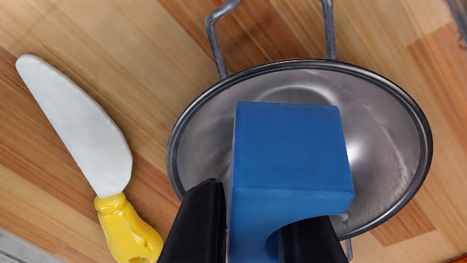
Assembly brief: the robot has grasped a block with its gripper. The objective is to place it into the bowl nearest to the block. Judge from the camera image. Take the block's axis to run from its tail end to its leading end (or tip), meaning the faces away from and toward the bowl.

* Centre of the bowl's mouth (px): (296, 173)
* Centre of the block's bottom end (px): (275, 160)
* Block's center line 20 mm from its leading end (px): (277, 213)
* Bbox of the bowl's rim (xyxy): [174, 70, 423, 242]
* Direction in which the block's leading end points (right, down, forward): [0.02, -0.79, 0.61]
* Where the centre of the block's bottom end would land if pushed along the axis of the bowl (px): (274, 147)
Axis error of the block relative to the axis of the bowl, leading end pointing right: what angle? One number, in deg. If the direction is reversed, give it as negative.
+1
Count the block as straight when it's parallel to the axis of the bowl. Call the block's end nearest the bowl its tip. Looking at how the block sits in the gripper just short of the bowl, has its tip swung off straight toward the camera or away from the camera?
Its tip has swung 10° toward the camera.
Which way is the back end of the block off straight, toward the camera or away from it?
Away from the camera, by 10°.
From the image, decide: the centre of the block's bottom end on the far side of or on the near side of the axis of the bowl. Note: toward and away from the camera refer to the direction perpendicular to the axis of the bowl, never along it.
Near side
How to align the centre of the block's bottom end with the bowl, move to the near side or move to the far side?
Far side
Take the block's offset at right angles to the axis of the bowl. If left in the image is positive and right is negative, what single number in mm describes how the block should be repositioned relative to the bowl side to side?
-6.9 mm
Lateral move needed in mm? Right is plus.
6.9 mm
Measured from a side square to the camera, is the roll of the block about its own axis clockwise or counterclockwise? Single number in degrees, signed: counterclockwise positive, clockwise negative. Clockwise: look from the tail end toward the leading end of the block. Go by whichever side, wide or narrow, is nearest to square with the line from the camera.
-9
